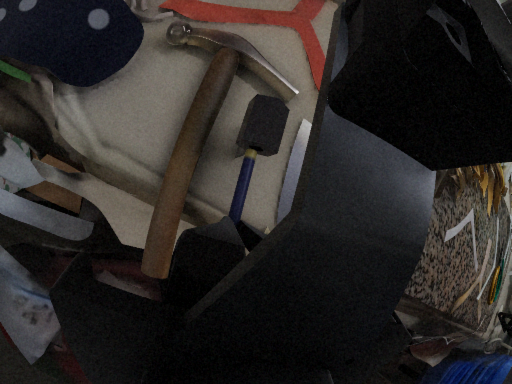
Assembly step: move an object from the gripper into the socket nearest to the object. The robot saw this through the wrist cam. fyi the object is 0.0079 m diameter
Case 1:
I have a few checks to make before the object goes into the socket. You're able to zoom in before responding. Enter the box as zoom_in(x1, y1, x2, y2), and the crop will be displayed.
zoom_in(200, 110, 300, 210)
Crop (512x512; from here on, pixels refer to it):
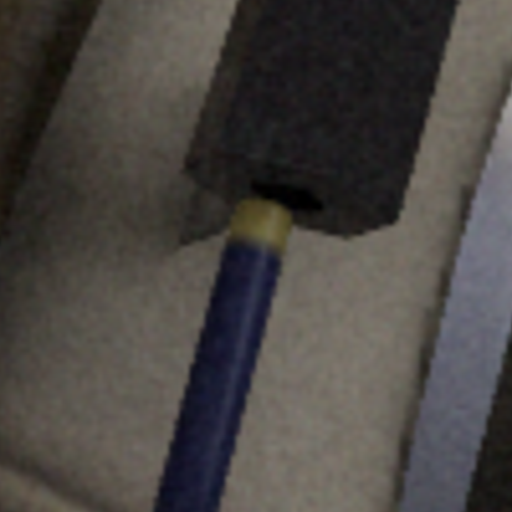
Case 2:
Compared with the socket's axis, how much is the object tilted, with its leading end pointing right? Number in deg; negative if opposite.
-2
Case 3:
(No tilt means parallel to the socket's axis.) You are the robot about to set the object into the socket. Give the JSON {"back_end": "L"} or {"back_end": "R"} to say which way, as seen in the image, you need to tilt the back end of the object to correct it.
{"back_end": "L"}
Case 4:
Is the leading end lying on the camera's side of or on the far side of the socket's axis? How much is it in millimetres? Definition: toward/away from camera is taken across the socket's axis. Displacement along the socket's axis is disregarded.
Can't tell exactly from this view: probably between 9 mm to the camera's side and 2 mm to the far side. I'd look again from closer, or from another side.
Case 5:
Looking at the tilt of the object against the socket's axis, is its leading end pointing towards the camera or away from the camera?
Away
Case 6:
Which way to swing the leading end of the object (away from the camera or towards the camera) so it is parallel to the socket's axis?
Towards
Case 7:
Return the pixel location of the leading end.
(265, 208)
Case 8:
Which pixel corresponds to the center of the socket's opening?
(286, 197)
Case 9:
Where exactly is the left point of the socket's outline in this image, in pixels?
(249, 186)
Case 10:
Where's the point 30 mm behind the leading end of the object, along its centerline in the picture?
(209, 421)
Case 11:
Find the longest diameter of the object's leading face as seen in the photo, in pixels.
59 px
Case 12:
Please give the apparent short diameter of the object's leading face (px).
24 px
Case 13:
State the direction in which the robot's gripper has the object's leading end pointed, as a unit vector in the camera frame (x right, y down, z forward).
[0.23, -0.94, 0.25]
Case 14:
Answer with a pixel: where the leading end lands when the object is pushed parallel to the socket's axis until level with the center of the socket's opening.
(272, 187)
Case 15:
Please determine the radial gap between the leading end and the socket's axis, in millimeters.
3 mm
